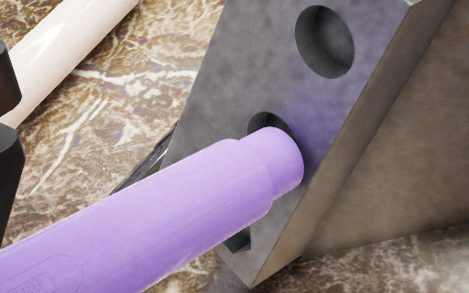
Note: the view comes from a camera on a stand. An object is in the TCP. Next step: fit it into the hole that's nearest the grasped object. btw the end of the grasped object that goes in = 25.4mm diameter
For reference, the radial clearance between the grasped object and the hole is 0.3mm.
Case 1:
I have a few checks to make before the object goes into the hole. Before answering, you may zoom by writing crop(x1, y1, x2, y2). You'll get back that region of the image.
crop(130, 10, 400, 280)
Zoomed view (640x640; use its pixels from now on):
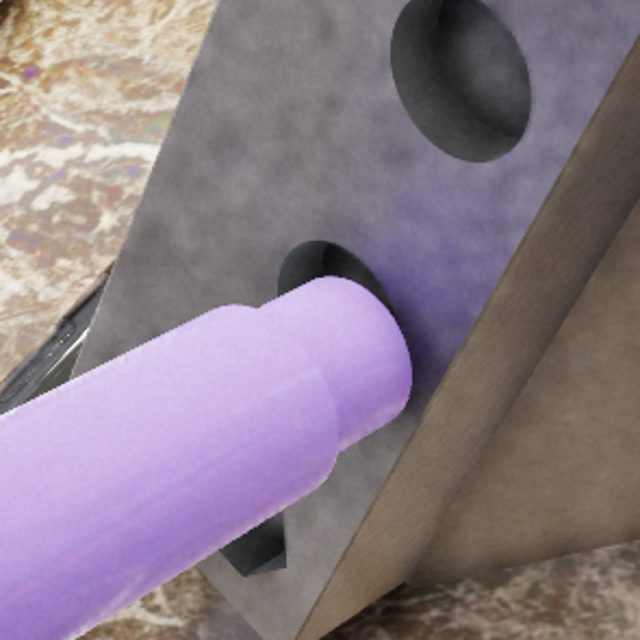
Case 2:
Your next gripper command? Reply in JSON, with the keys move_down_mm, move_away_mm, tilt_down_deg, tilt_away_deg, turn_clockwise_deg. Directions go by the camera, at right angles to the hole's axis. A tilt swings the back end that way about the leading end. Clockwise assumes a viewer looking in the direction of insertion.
{"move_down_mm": -5.7, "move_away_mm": 1.6, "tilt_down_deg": 0, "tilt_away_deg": 0, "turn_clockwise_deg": 0}
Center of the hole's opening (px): (337, 317)
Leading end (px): (354, 348)
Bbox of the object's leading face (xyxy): [295, 274, 415, 422]
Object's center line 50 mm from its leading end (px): (124, 477)
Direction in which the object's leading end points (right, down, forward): [0.69, -0.37, 0.62]
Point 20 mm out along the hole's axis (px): (249, 365)
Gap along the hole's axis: 0.1 cm
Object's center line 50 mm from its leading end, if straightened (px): (124, 479)
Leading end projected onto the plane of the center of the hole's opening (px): (360, 345)
